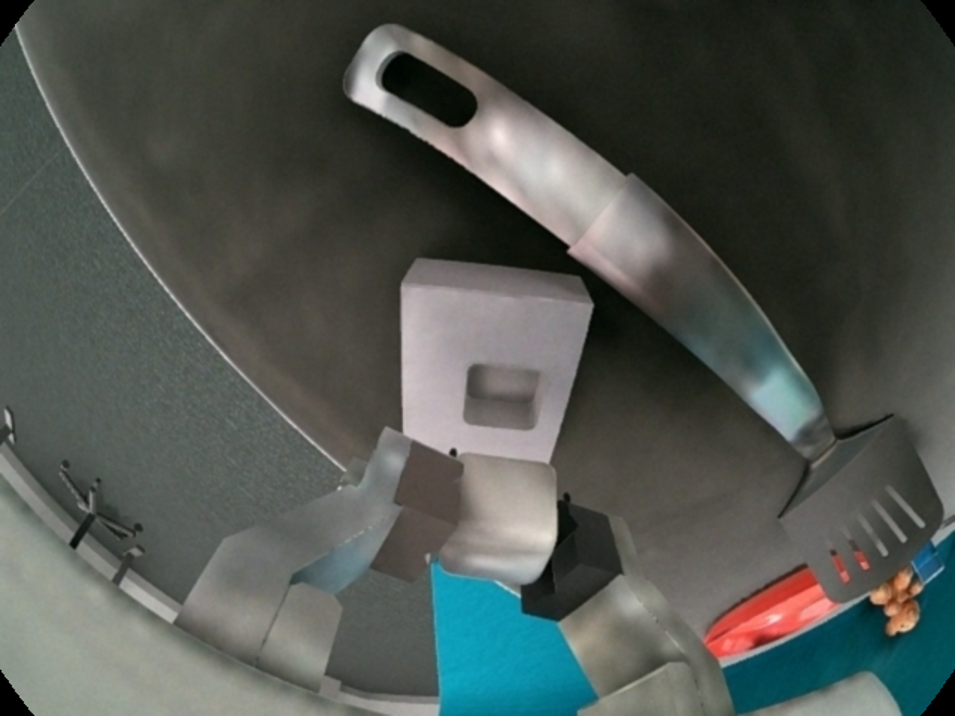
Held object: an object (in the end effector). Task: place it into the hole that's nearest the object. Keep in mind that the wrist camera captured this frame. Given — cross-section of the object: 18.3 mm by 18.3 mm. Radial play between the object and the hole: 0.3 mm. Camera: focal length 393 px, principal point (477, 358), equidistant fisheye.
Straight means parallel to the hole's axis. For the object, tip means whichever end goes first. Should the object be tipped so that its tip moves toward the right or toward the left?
Its tip should move toward the left.
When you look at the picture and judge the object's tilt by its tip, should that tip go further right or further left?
The tip should go further left.
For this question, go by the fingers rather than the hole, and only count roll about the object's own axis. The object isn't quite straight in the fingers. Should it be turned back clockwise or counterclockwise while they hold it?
It should be turned back clockwise, 21 degrees.
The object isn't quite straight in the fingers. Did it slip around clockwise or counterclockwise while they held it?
It slipped around counterclockwise, 21 degrees.
